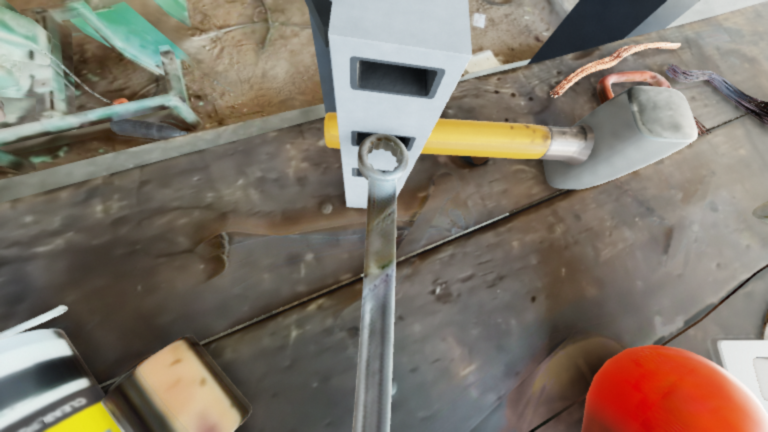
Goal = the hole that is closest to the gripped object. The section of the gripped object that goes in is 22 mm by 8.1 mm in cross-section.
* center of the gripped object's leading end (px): (383, 137)
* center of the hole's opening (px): (382, 141)
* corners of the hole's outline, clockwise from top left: (356, 132), (411, 137), (406, 150), (356, 145)
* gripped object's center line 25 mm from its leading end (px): (380, 189)
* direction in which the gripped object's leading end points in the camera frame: [0.05, -0.96, 0.28]
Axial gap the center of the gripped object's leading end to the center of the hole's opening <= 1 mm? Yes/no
yes
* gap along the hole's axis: 0 mm
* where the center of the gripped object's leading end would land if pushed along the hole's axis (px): (383, 137)
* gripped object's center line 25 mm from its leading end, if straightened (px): (380, 189)
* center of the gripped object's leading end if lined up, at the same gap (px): (382, 142)
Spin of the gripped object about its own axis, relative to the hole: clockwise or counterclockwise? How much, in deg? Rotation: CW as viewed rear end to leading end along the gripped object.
1 degree clockwise
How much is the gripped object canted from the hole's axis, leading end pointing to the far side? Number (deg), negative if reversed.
+1
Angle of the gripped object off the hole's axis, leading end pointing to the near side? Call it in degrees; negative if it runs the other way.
-1
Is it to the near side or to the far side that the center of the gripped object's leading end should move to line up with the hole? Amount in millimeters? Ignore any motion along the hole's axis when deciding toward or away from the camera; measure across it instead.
4 mm to the far side
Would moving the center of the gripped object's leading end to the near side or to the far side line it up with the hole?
far side
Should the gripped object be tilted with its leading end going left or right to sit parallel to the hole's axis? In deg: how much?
1 degree left
